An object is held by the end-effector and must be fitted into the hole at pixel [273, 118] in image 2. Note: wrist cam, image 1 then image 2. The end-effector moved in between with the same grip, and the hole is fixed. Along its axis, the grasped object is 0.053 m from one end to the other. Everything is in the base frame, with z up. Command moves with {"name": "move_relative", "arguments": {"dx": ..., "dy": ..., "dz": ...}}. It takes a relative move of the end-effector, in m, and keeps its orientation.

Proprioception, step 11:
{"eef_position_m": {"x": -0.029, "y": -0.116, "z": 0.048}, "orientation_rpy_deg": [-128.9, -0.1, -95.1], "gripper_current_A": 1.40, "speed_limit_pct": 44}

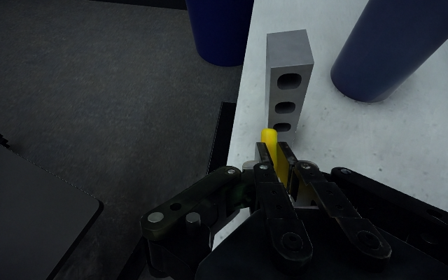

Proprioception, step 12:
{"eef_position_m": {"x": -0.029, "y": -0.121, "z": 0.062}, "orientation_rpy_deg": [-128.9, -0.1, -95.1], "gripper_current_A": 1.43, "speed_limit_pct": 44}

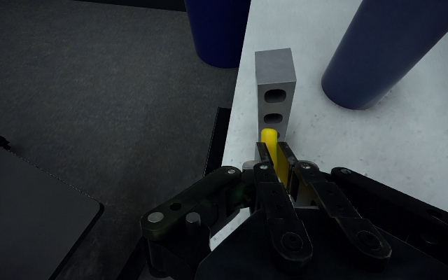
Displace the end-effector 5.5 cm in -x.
{"name": "move_relative", "arguments": {"dx": -0.055, "dy": 0.000, "dz": 0.000}}

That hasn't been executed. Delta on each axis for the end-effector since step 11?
{"x": 0.000, "y": -0.005, "z": 0.014}

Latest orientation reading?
[-128.9, -0.1, -95.1]

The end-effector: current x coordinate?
-0.029
